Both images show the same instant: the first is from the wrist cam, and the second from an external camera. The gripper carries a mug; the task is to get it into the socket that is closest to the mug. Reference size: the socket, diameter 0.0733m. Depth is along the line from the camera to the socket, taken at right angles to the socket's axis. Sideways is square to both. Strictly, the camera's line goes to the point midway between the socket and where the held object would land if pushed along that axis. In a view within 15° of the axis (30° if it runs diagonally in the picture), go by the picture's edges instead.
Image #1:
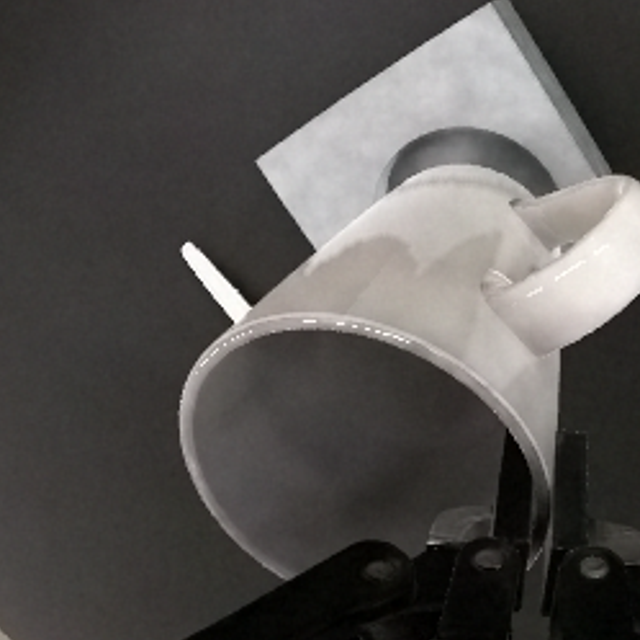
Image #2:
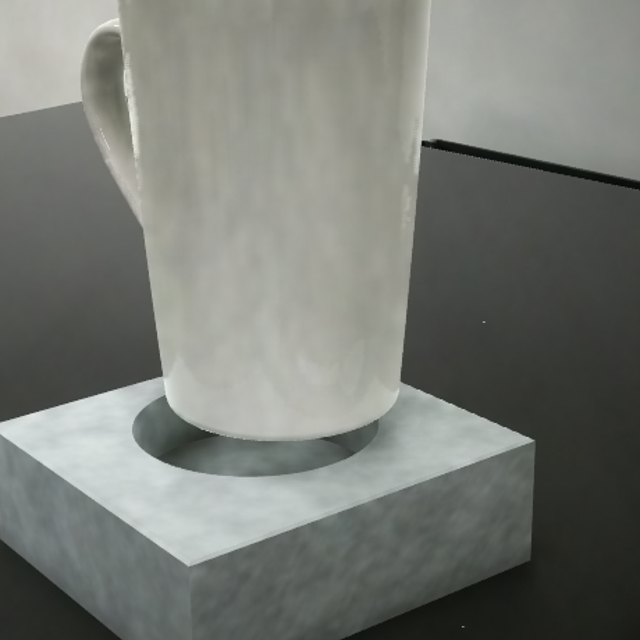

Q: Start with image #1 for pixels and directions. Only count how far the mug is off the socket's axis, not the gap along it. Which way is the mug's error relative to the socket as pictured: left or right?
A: Right

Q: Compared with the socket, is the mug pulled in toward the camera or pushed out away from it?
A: Pushed out

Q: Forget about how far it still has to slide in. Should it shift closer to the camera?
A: Yes

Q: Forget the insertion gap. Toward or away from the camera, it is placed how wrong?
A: Too far away from the camera
